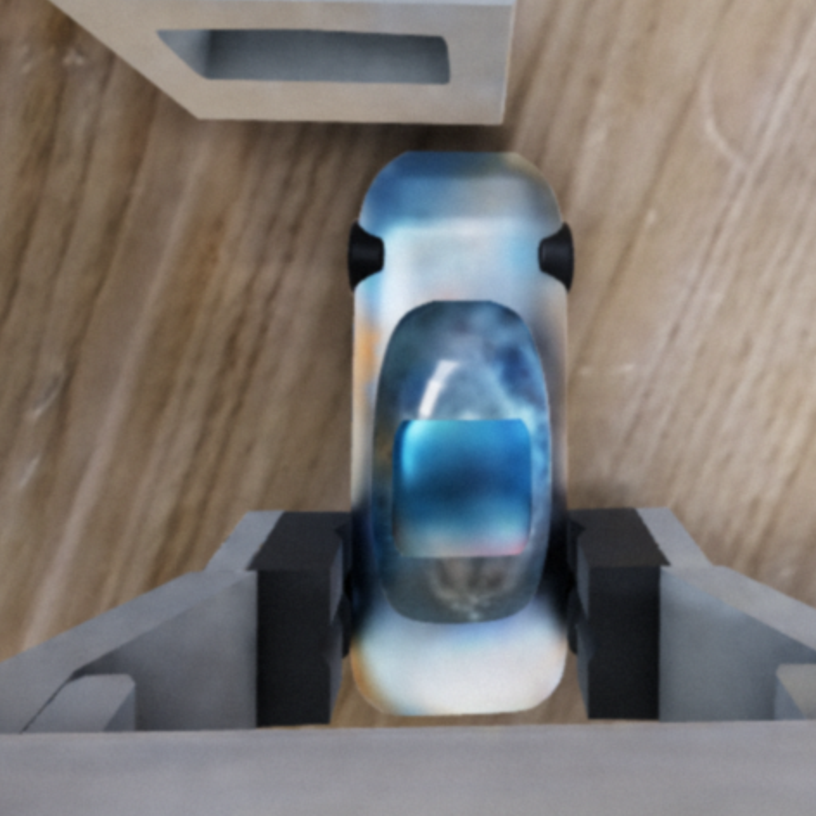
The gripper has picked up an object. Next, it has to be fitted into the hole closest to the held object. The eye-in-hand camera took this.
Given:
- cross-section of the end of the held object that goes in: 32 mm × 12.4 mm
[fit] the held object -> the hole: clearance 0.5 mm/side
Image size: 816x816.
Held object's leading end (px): [461, 152]
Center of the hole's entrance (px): [312, 58]
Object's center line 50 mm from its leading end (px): [459, 496]
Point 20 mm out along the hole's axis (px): [300, 219]
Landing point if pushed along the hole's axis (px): [462, 115]
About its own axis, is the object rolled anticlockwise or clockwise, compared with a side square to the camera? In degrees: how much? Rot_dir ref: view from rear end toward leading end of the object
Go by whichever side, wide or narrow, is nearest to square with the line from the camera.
Clockwise, 1°
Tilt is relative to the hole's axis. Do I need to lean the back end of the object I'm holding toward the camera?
Yes.
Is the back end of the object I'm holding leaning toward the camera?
No.
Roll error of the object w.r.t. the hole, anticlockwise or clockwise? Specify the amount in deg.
Clockwise, 3°
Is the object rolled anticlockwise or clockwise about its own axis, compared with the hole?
Clockwise
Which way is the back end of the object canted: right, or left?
It's canted right.
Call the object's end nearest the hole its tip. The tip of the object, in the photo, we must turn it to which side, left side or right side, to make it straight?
right
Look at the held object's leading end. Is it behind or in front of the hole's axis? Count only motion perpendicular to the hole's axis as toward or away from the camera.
Behind
